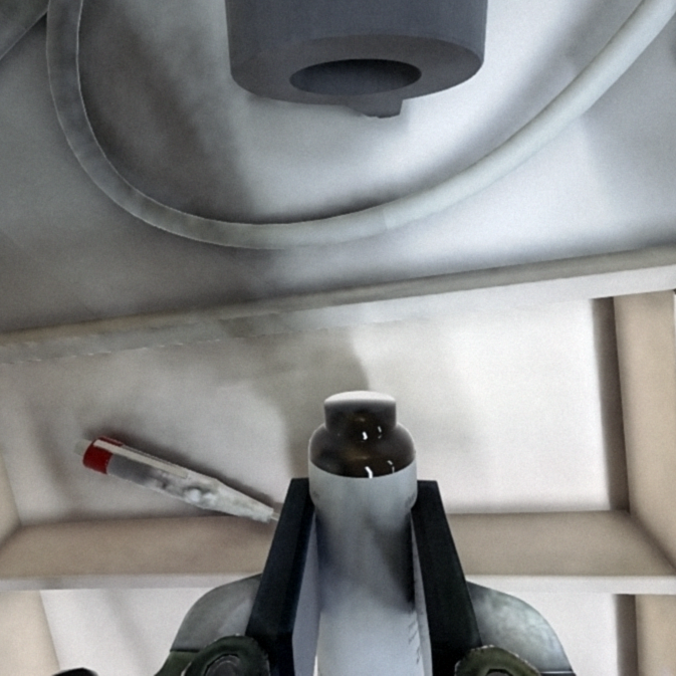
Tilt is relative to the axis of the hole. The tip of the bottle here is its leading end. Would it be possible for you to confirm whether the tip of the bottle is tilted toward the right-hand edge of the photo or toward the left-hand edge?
It is tilted toward the left-hand edge.
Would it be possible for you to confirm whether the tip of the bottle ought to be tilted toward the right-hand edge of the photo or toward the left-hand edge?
It ought to be tilted toward the right-hand edge.
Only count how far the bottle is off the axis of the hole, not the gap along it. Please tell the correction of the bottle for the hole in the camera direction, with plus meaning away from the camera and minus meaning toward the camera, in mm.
+7.4 mm
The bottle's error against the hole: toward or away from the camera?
Toward
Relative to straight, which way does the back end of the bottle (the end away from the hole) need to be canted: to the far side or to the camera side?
Far side
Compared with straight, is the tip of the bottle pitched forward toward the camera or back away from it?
The tip is pitched back away from the camera.
